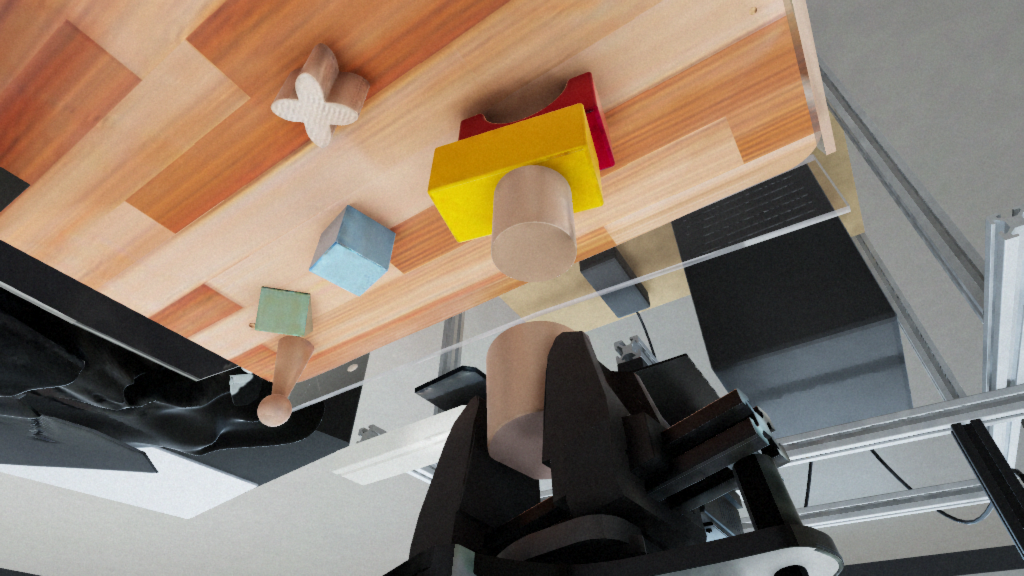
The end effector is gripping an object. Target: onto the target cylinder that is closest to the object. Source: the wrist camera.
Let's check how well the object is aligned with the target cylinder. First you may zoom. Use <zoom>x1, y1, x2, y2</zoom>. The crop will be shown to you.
<zoom>370, 190, 650, 470</zoom>
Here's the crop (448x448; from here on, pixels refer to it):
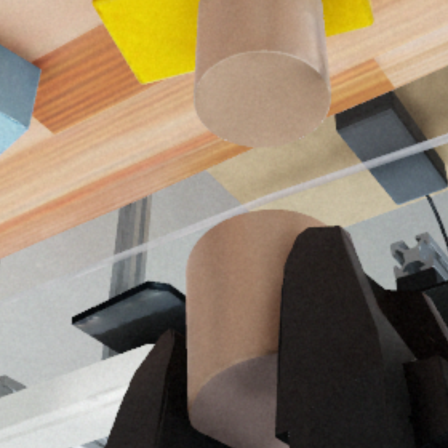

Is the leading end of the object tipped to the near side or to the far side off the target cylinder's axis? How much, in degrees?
far side, 10°

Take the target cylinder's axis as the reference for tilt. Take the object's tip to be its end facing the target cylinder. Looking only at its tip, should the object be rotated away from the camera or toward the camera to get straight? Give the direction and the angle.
Toward the camera, 10°

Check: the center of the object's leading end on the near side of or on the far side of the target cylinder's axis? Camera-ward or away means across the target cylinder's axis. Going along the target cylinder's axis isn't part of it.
far side

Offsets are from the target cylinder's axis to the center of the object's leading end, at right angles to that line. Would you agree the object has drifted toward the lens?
No

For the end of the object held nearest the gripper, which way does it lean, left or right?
right

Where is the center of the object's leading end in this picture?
(266, 267)

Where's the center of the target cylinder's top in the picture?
(262, 103)

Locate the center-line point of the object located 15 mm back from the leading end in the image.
(274, 332)

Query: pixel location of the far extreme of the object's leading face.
(268, 320)

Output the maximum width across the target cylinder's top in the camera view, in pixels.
138 px

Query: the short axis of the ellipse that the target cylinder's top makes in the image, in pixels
97 px

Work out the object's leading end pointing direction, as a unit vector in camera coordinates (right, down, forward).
[-0.05, -0.62, 0.78]

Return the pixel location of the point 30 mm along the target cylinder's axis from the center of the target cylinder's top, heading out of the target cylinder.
(264, 219)

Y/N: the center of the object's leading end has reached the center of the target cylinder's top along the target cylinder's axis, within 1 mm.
no

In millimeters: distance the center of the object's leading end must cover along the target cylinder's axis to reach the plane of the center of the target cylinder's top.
38.4 mm

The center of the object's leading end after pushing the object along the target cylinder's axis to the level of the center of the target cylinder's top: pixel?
(262, 113)

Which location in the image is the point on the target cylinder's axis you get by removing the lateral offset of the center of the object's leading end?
(265, 257)
